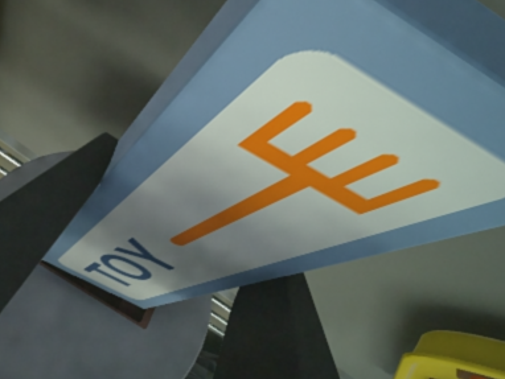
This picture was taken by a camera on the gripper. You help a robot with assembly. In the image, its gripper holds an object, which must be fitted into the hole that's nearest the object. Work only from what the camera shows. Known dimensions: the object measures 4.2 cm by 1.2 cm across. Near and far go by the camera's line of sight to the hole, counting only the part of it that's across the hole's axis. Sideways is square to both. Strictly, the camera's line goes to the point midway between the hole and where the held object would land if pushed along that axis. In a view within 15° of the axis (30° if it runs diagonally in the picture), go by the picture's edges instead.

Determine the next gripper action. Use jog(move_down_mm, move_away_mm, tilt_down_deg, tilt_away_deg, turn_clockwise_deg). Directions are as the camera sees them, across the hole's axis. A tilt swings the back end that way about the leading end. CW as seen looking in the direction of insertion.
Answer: jog(0.5, 0.2, 0, 0, 6)
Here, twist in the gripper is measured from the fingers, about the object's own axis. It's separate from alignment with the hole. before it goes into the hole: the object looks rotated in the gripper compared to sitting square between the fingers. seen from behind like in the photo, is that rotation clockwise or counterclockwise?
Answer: counterclockwise
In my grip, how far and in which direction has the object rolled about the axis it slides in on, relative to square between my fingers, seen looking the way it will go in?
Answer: 5° counterclockwise
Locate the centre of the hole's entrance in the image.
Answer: (96, 271)
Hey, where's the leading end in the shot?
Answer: (98, 268)
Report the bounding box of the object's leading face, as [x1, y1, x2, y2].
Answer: [36, 226, 154, 309]
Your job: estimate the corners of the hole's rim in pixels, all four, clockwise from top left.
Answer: (53, 219), (156, 285), (140, 323), (30, 255)
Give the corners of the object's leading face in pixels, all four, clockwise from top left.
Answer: (51, 226), (154, 278), (144, 309), (36, 257)
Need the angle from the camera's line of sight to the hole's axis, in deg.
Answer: 20
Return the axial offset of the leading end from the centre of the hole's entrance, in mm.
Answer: 3
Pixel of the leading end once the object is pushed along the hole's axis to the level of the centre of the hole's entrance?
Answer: (95, 270)
